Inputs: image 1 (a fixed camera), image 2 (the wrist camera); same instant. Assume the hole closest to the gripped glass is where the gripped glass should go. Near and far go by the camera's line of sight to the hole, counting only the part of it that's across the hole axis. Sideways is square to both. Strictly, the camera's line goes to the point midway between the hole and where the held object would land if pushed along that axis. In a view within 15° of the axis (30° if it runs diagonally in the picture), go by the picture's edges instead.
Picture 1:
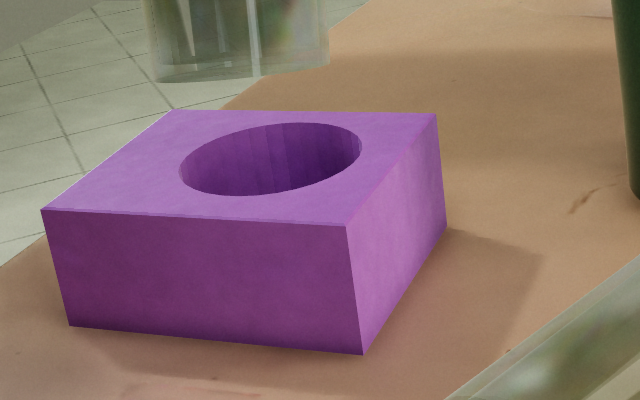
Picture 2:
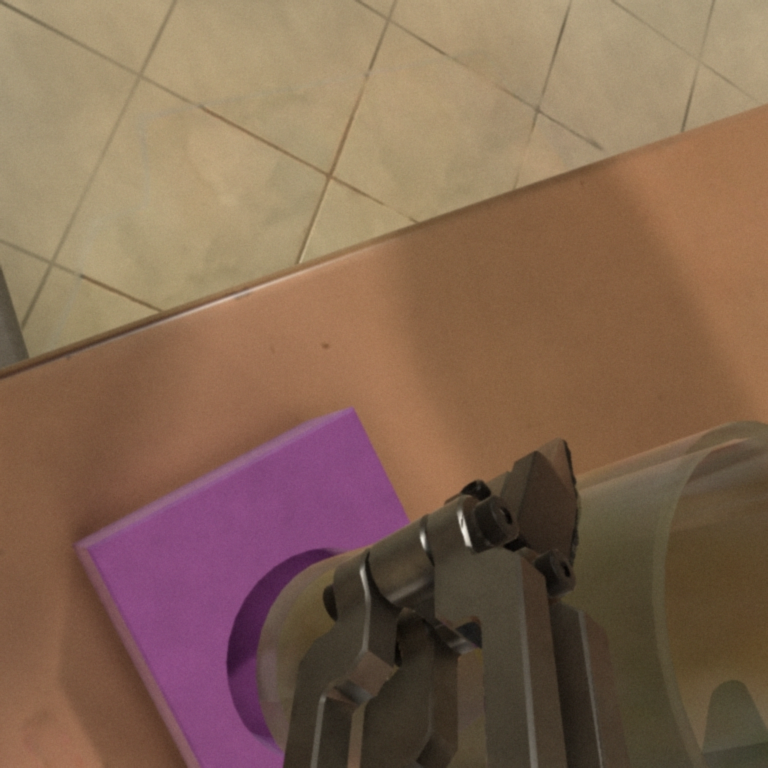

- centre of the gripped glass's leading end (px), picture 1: [241, 71]
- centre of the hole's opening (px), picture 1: [270, 156]
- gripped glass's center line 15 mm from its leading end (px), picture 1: [236, 28]
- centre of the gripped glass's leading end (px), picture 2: [355, 666]
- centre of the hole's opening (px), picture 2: [329, 653]
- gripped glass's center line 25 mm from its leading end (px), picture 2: [406, 662]
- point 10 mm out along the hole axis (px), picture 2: [340, 658]
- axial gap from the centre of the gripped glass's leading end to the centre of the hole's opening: 34 mm
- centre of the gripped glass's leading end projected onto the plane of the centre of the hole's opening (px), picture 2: [314, 650]
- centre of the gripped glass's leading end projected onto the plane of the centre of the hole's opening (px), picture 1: [256, 160]
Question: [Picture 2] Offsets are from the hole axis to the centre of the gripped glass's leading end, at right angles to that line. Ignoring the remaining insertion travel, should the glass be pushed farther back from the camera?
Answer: Yes.
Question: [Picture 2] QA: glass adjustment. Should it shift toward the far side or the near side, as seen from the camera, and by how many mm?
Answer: Far side, 5 mm
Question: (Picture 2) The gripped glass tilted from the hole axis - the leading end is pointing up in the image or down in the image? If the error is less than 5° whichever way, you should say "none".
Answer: down
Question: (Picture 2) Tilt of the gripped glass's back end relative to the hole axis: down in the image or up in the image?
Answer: up
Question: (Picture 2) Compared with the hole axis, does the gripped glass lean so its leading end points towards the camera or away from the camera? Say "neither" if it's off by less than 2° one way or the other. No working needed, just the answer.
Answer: towards
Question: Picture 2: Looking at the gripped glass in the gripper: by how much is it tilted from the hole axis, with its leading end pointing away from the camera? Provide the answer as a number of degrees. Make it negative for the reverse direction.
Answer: -6
